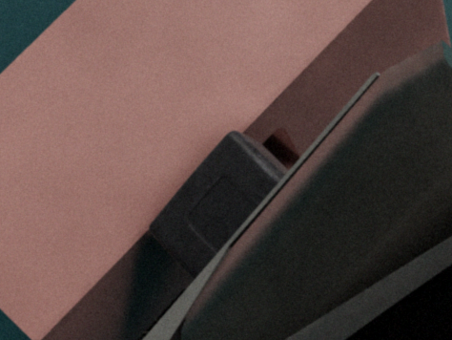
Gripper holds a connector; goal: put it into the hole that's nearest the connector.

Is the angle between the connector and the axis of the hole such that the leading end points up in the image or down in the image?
up
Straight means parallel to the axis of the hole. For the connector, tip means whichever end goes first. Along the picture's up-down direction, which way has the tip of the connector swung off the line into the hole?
Upward
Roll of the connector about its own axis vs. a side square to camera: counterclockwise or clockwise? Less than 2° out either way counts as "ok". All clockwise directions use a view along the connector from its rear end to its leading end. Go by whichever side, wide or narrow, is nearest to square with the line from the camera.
counterclockwise
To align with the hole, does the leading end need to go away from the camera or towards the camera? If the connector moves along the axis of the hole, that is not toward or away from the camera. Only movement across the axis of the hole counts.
away
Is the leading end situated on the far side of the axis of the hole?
no
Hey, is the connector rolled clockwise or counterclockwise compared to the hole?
counterclockwise
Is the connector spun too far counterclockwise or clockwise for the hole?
Counterclockwise
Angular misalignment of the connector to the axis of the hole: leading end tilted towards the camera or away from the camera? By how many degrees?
away, 0.1°
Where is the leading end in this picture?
(203, 183)
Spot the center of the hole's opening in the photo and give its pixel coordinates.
(240, 197)
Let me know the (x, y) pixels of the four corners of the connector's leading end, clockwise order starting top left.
(229, 125), (261, 140), (179, 236), (141, 228)
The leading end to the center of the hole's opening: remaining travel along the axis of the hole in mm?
1.4 mm
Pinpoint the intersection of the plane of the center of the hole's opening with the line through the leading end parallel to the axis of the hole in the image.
(195, 176)
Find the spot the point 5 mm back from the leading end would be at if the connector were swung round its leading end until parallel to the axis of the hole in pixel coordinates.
(230, 207)
